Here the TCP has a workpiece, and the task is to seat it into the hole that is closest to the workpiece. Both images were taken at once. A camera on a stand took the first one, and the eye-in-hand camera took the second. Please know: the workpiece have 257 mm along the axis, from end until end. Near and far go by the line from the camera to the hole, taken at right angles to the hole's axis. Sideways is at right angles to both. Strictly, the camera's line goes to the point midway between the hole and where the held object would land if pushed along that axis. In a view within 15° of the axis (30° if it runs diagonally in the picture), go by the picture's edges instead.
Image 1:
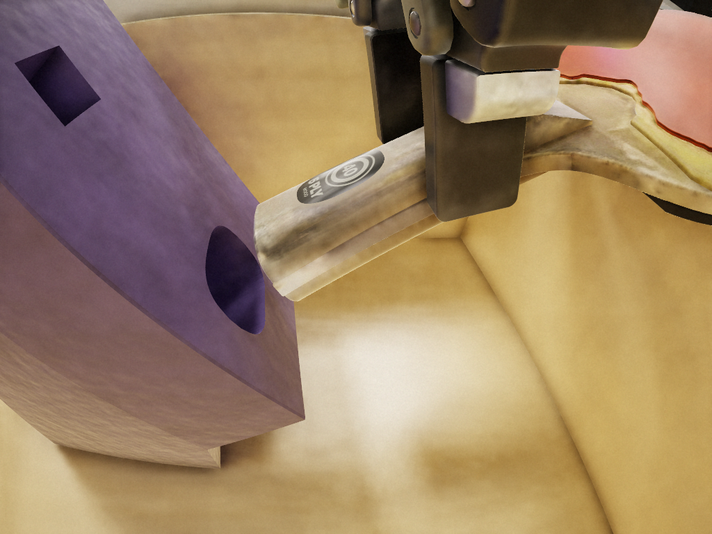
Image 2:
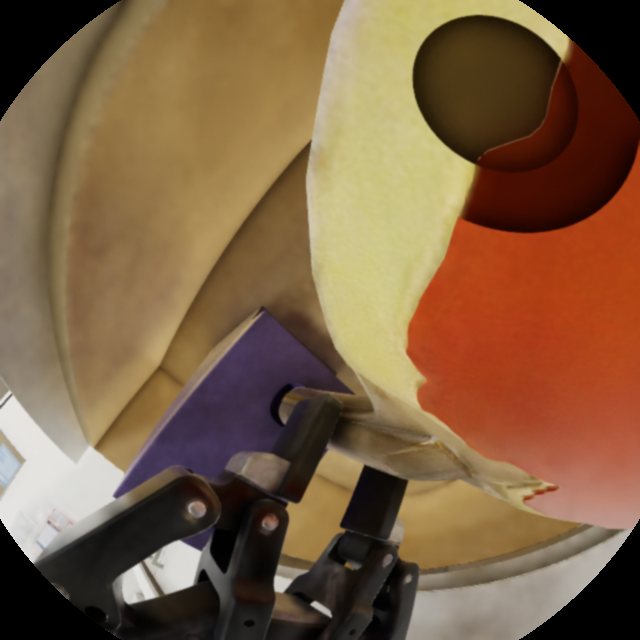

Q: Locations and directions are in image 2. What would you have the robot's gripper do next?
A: Shift the workpiece 1.7 mm further from the camera. Then slide it straight in.
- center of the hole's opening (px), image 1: [238, 277]
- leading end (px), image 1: [273, 253]
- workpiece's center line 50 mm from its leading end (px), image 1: [425, 177]
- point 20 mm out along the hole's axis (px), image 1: [291, 248]
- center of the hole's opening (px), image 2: [298, 411]
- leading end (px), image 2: [305, 413]
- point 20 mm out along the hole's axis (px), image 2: [312, 416]
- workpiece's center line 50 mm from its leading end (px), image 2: [355, 429]
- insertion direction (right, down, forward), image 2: [-0.45, 0.16, 0.88]
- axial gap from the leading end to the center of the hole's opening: 13.8 mm
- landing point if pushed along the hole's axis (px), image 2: [296, 410]
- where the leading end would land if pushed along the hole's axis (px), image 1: [237, 272]
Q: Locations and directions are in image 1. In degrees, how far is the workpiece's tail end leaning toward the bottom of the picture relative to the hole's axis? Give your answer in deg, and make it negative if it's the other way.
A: 1
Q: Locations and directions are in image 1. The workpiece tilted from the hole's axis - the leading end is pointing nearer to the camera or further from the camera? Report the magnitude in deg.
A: nearer, 1°
